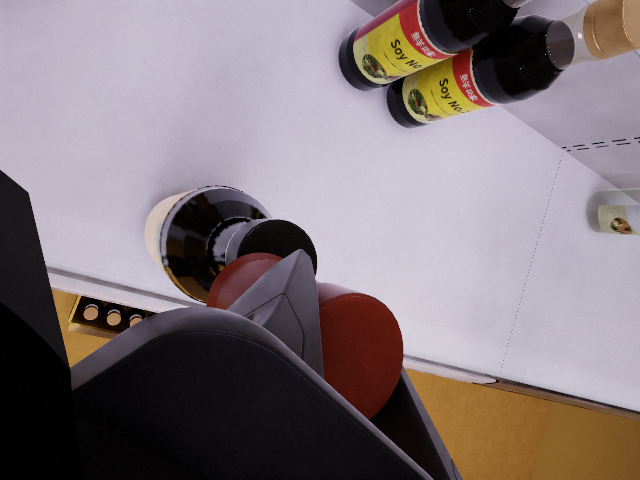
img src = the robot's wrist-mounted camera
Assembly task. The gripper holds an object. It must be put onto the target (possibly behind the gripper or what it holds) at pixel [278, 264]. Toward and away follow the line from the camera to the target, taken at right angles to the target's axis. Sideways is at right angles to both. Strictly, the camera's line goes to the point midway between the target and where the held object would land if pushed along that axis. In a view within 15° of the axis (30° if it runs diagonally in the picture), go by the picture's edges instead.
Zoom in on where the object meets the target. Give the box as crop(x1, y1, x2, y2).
crop(140, 210, 400, 470)
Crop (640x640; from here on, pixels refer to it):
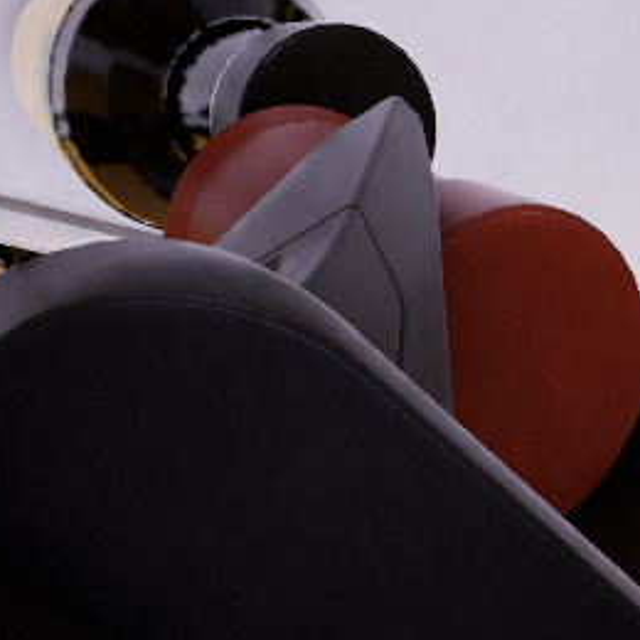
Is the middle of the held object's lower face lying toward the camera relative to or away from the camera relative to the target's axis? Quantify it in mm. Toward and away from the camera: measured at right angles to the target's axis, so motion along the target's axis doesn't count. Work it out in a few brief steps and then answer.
Leading end at (295, 239), target at (341, 133)
Gap along the axis ≈ 8.2 mm
Pushed straight on, it lands at (278, 227)
Its miss has a component of 13.5 px toward the camera
Scale that way ≈ 6.18 px/mm
Offset = 13.5 / 6.18 = 2.2 mm
Answer: 2.2 mm toward
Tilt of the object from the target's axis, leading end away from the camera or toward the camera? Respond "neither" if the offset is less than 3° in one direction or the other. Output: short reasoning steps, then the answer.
Leading end at (295, 239)
50 mm back along its center line: (481, 358)
If it were straight, that would be at (455, 350)
The difference has a component of 27.0 px away from the camera
At about 8.51 px/mm, that's 27.0 / 8.51 = 3.2 mm
Its back end leans asin(3.2 / 50) = 4° that way, so its leading end points toward the camera
Answer: toward
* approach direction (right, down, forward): [-0.44, -0.07, 0.89]
